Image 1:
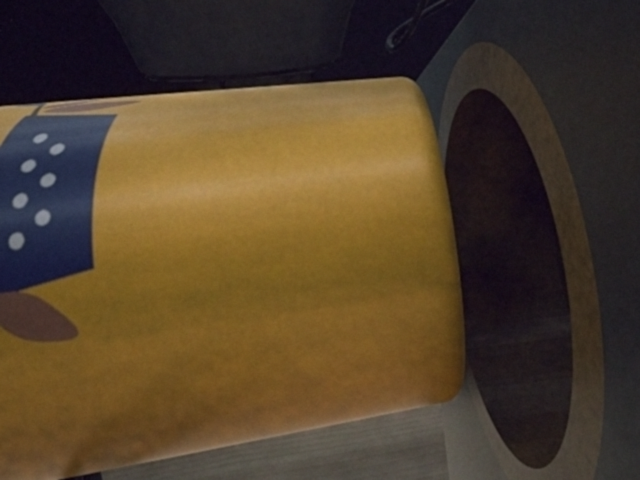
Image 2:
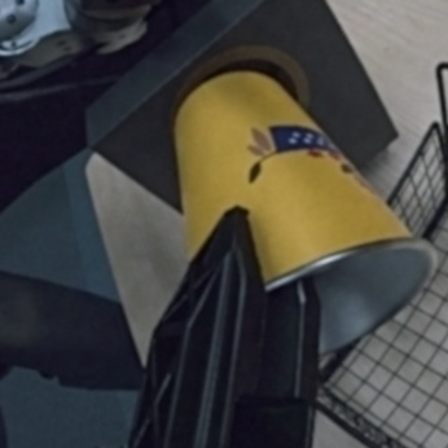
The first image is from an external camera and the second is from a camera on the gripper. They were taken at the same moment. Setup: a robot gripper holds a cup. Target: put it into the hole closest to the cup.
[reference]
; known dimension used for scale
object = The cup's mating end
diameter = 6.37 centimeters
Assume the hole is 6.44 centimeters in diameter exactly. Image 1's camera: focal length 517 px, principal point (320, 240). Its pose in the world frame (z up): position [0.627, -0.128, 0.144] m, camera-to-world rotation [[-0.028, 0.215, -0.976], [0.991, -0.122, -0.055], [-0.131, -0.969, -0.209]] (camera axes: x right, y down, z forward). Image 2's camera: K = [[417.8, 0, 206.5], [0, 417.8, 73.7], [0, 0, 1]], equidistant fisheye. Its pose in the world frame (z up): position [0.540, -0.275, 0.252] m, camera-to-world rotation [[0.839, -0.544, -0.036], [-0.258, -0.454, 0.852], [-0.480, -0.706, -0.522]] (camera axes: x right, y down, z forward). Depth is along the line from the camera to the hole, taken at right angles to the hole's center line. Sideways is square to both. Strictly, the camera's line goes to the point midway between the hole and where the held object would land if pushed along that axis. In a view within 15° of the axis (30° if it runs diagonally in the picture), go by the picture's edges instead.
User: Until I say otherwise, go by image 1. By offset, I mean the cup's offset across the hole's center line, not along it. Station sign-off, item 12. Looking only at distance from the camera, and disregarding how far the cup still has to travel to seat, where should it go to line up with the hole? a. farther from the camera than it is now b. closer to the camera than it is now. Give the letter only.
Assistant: b
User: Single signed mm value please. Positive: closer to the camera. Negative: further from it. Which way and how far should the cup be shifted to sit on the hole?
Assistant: 4
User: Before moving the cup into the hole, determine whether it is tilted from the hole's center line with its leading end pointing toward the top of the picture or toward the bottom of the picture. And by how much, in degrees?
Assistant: 0°
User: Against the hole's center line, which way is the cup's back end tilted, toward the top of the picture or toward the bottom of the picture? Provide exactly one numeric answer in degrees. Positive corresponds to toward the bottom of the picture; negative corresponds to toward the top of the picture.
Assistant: 0
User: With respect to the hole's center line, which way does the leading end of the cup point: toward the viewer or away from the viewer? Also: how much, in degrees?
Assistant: 5° toward
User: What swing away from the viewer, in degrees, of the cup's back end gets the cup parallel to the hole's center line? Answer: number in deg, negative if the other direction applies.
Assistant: -5
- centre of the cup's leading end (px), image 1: (435, 236)
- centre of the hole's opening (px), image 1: (487, 273)
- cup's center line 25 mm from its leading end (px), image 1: (305, 254)
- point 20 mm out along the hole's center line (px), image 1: (376, 287)
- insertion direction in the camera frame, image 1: [0.99, -0.13, -0.03]
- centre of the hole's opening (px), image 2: (243, 114)
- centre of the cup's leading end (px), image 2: (232, 120)
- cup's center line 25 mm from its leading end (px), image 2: (247, 153)
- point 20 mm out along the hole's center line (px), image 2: (257, 136)
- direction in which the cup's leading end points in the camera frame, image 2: [-0.22, -0.51, 0.83]
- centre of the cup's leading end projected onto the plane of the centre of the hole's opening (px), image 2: (227, 112)
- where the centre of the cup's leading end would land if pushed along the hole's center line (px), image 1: (475, 231)
